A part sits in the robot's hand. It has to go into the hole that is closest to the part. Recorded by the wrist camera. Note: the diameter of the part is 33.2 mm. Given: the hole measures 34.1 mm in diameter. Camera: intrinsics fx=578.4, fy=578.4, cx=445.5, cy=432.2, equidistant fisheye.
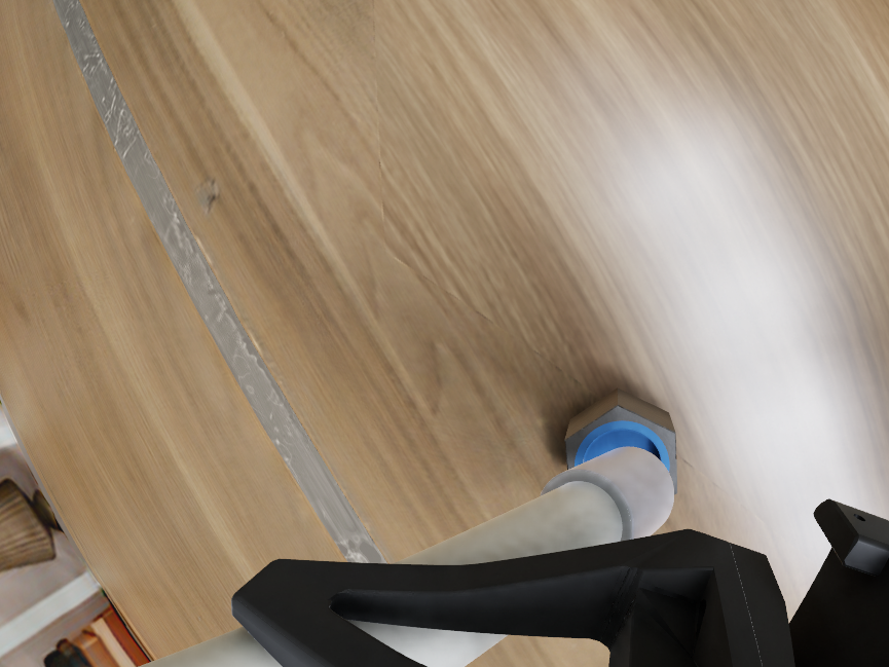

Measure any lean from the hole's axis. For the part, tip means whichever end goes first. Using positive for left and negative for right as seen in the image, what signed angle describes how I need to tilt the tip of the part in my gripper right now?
22°

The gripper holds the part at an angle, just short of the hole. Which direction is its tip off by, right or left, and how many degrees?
Right, 22 degrees

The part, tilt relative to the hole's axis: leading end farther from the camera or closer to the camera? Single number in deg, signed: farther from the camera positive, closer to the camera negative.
9

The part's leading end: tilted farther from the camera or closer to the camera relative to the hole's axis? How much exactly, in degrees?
farther, 9°

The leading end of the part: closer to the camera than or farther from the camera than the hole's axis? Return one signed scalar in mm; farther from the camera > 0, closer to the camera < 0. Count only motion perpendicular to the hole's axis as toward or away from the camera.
-4

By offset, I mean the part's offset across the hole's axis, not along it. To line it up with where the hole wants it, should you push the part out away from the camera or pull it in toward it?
Push out
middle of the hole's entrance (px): [622, 467]
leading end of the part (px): [632, 491]
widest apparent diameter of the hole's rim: 79 px
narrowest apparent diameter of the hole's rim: 75 px
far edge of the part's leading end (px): [630, 534]
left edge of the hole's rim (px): [582, 469]
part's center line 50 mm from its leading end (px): [570, 531]
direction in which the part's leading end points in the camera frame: [0.63, -0.15, 0.76]
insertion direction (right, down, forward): [0.28, -0.29, 0.92]
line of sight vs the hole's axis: 20°
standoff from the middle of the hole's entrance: 36 mm
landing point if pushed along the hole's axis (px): [630, 458]
